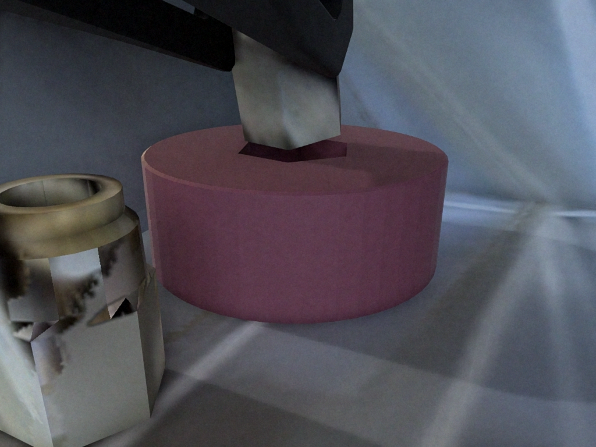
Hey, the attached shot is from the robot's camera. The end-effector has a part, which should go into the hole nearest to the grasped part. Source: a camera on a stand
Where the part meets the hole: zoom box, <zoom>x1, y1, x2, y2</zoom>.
<zoom>190, 0, 390, 200</zoom>
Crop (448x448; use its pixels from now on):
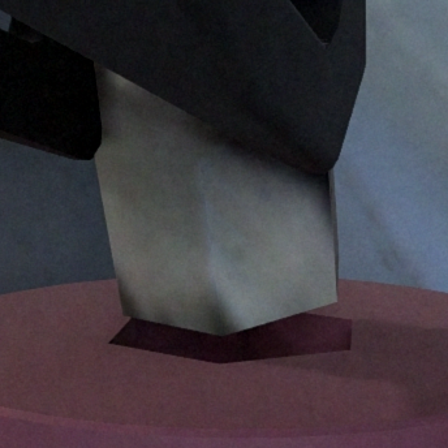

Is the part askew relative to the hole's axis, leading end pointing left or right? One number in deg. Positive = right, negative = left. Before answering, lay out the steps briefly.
Leading end at (234, 283)
10 mm back along its center line: (225, 206)
If it were straight, that would be at (234, 201)
The difference has a component of 9.4 px left
At about 8.24 px/mm, that's 9.4 / 8.24 = 1.1 mm
Its top leans asin(1.1 / 10) = 6° that way, so its leading end points right
Answer: 6

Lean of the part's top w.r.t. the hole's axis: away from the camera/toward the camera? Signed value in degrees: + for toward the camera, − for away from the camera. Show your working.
If it were straight, the part would be seen about 80° from end-on
It's seen about 68° from end-on
Its top leans 80 - 68 = 12° toward the camera, so its leading end points away from the camera
Answer: 12

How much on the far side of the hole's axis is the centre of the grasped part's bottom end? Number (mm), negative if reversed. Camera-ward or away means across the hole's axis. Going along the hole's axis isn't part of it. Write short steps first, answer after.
Leading end at (234, 283), hole at (235, 331)
Gap along the axis ≈ 6.0 mm
Pushed straight in, it lands at (234, 331)
Its miss has a component of 0.0 px toward the camera
Scale that way ≈ 1.74 px/mm
Offset = 0.0 / 1.74 = 0.0 mm
Answer: 0.0
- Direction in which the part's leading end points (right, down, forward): [0.11, 0.83, 0.55]
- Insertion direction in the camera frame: [-0.01, 0.93, 0.36]
